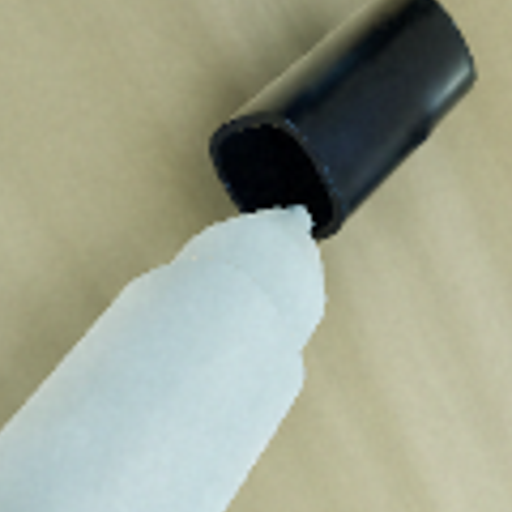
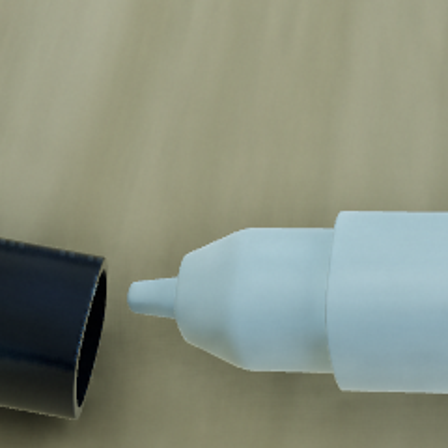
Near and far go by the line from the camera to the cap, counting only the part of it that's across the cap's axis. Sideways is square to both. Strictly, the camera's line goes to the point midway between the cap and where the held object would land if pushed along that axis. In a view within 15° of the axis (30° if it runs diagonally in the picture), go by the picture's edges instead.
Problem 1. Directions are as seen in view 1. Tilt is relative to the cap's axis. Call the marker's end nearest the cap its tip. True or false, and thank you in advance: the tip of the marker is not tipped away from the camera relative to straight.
False
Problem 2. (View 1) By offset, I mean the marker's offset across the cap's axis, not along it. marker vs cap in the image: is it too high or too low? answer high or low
low
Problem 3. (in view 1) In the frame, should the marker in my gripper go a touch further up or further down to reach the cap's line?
up
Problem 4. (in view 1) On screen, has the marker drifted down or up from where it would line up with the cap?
Down
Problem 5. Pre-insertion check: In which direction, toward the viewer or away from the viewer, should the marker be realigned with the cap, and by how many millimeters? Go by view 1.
Away from the viewer, 3.9 mm
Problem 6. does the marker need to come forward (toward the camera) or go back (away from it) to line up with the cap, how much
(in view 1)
back, 3.9 mm
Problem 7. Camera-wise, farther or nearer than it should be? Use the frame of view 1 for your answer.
Nearer
